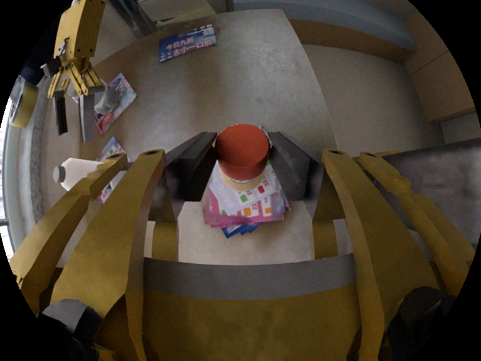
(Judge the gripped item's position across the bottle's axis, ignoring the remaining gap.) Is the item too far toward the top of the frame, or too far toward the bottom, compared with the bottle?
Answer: Too far toward the top
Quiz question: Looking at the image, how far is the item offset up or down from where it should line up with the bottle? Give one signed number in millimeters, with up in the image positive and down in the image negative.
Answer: +2 mm
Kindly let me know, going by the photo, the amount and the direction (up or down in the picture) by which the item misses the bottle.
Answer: Up, 2 mm
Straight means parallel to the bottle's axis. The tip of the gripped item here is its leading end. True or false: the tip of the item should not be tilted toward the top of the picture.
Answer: False
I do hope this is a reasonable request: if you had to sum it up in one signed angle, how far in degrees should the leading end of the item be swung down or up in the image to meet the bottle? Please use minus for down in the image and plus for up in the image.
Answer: +22°
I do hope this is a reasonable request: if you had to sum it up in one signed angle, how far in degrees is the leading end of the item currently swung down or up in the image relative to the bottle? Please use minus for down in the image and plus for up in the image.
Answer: -22°
